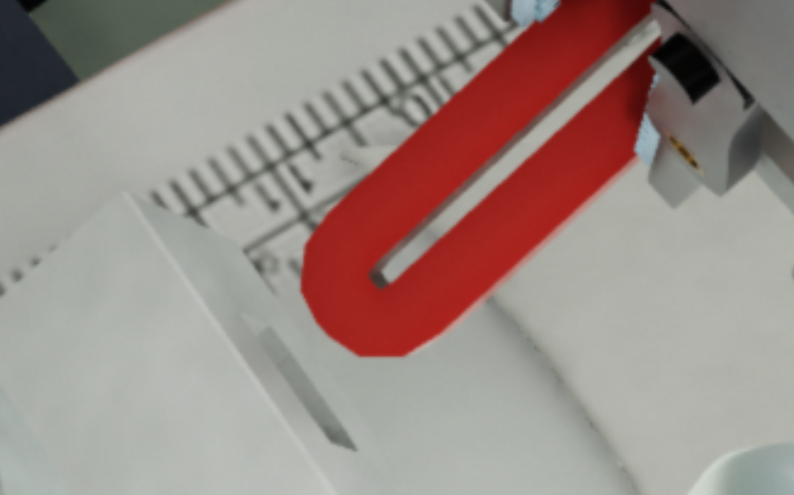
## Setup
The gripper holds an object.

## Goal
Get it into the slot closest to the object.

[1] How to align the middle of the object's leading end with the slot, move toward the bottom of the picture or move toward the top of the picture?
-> down

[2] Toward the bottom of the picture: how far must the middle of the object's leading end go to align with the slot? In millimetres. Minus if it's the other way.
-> 2.6

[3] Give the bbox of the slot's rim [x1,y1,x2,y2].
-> [237, 311, 361, 453]

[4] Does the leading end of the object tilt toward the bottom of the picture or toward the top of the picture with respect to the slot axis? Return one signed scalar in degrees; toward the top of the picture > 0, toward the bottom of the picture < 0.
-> -2

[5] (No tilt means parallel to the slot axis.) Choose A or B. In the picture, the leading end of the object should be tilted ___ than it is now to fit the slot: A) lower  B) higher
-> B

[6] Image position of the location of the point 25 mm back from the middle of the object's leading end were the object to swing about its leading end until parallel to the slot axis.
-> [493, 187]

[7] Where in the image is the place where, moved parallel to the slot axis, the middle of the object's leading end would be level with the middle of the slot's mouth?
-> [280, 369]

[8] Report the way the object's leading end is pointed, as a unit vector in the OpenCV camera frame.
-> [-0.72, 0.67, 0.18]

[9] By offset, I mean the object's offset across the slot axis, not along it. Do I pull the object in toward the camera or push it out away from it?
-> Push it out away from the camera, 3.3 mm.

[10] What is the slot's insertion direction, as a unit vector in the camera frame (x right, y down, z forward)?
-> [-0.74, 0.64, 0.19]

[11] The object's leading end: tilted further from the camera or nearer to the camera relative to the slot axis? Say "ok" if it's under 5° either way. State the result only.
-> ok

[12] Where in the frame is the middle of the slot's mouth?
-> [299, 382]

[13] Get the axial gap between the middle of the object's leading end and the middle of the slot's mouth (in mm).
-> 7.7

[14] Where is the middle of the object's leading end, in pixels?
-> [329, 327]

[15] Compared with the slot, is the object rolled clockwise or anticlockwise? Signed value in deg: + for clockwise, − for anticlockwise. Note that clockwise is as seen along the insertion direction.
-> -17

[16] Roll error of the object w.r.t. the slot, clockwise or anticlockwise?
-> anticlockwise

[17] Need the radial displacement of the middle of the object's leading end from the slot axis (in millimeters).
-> 4.2
